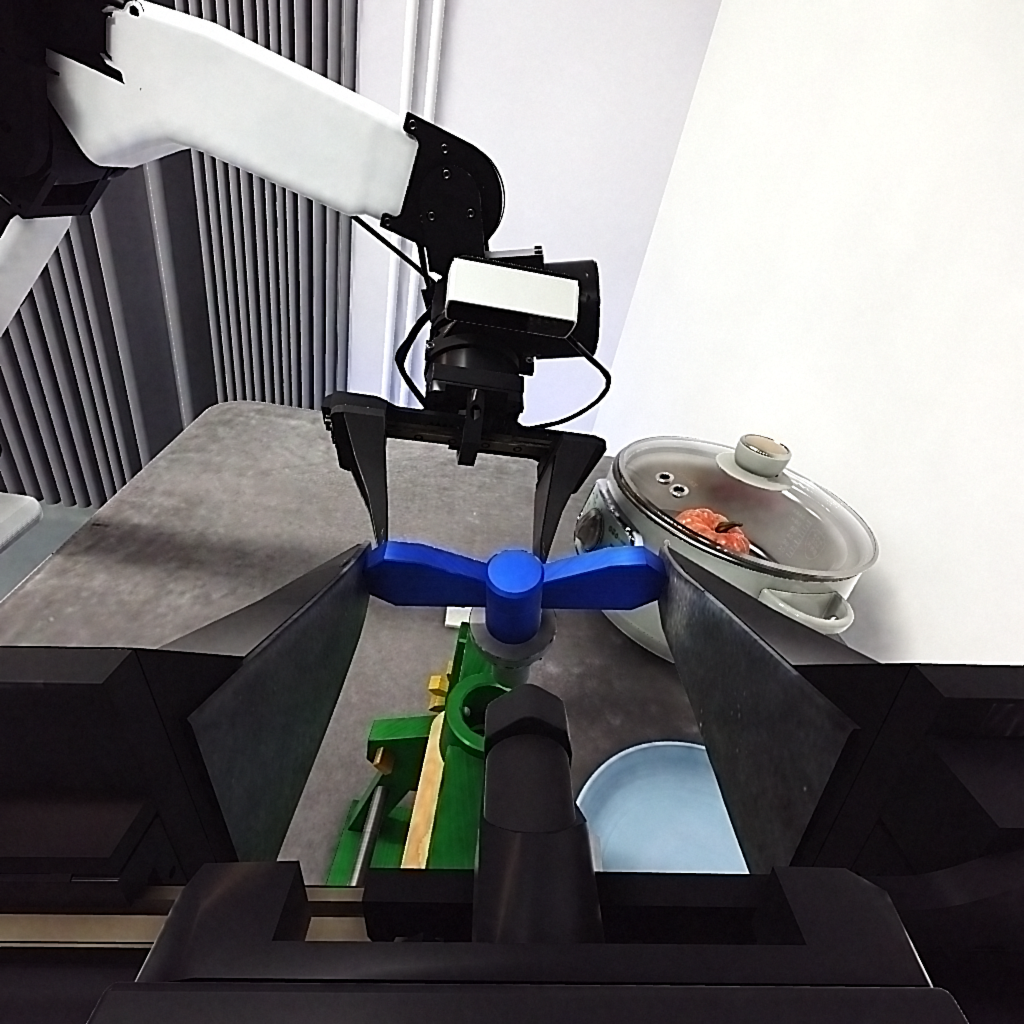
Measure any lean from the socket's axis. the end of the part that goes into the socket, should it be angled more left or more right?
left
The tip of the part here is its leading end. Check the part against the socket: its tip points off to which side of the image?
Right
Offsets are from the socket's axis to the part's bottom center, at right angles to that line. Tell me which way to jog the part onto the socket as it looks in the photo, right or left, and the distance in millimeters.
Left, 2.6 millimeters
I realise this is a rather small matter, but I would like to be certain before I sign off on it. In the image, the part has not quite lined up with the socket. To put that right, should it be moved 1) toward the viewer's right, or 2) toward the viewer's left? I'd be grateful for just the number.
2
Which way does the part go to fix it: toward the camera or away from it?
Toward the camera, 3.3 mm.
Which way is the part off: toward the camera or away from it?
Away from the camera, 3.3 mm.
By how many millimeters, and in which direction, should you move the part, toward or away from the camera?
3.3 mm toward the camera
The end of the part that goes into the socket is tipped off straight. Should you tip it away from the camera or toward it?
toward
